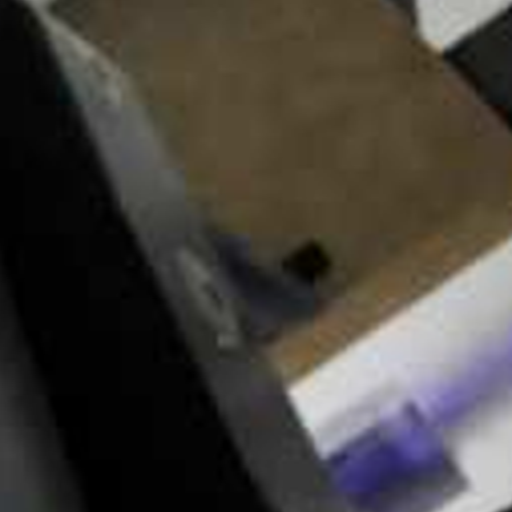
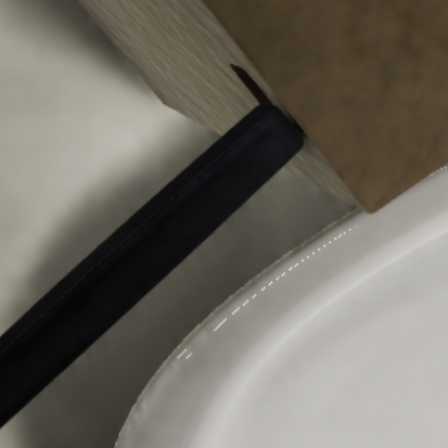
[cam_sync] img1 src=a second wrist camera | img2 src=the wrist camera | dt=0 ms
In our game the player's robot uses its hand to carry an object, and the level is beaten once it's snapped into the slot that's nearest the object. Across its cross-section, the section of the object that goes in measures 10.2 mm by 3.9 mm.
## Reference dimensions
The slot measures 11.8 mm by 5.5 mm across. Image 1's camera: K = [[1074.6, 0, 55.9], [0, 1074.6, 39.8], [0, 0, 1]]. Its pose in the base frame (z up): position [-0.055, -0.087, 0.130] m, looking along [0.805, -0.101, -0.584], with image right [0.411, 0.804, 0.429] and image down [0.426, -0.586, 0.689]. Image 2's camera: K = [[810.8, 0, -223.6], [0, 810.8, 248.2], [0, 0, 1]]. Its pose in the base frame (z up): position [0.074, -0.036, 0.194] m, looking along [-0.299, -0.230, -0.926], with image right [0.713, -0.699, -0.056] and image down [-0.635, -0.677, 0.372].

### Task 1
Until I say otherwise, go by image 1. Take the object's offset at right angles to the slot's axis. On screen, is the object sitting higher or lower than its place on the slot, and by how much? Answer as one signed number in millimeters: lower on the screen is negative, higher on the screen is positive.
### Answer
-6.1 mm
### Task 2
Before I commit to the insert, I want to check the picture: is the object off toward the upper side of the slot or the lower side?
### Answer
It's off toward the lower side in the picture.
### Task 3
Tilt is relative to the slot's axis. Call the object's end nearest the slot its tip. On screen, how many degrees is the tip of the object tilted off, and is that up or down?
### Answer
4°, up
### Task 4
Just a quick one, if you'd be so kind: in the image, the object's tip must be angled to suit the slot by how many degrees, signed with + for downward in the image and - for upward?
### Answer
+4°
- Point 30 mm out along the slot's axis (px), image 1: [237, 215]
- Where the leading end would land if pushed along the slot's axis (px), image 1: [298, 316]
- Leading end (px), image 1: [297, 315]
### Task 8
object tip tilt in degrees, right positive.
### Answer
4
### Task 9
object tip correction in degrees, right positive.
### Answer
-4
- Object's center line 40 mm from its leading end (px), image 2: [70, 320]
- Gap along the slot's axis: 0.4 mm
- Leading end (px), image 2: [288, 120]
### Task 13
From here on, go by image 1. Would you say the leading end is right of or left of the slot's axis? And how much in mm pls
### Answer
Right, 0.2 mm
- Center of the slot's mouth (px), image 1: [292, 275]
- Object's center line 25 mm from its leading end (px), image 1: [239, 288]
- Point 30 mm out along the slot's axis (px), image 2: [85, 231]
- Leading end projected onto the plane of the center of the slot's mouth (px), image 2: [291, 118]
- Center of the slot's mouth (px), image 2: [260, 96]
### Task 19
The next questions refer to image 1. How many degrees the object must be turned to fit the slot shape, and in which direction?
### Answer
15° counterclockwise
